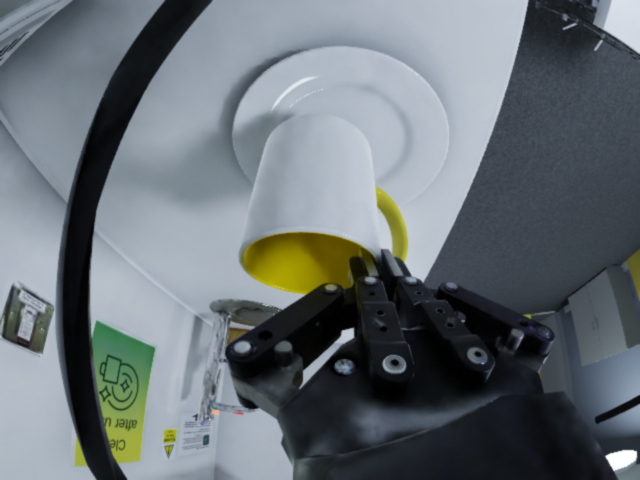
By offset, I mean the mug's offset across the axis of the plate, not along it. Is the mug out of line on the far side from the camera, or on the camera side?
On the camera side, 12.6 mm.
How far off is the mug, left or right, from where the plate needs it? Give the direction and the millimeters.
18.6 mm left
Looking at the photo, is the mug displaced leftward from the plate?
Yes
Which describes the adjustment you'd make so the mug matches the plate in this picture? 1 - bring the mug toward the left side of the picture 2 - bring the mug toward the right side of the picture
2
